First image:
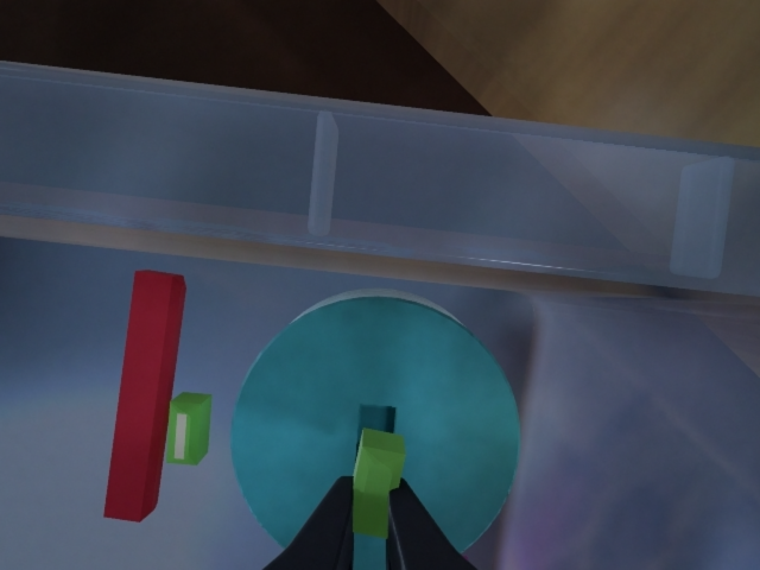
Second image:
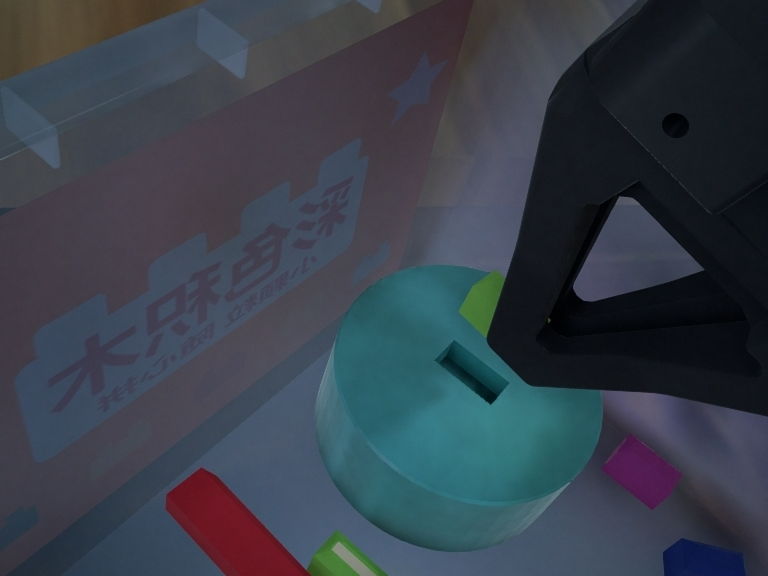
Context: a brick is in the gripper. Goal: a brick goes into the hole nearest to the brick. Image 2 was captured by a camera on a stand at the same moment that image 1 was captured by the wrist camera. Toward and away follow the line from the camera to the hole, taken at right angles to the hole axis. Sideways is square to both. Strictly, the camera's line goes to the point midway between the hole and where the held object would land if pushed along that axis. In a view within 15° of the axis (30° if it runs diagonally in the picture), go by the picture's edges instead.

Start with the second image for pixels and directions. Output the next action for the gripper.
Roll the brick 7° counterclockwise, as seen from its back end. Then guide it straight in.

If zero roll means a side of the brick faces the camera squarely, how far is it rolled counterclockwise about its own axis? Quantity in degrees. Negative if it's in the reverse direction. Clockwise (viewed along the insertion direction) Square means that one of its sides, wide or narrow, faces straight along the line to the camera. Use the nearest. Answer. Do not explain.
-15
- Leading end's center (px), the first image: (374, 470)
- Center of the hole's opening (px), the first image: (375, 441)
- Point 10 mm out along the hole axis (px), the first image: (375, 457)
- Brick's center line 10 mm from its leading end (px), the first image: (374, 493)
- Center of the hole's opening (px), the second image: (472, 371)
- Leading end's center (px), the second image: (495, 328)
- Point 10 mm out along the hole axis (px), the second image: (485, 348)
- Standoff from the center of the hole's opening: 17.8 mm
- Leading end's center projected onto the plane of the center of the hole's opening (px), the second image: (470, 370)
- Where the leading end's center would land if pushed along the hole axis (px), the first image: (375, 440)
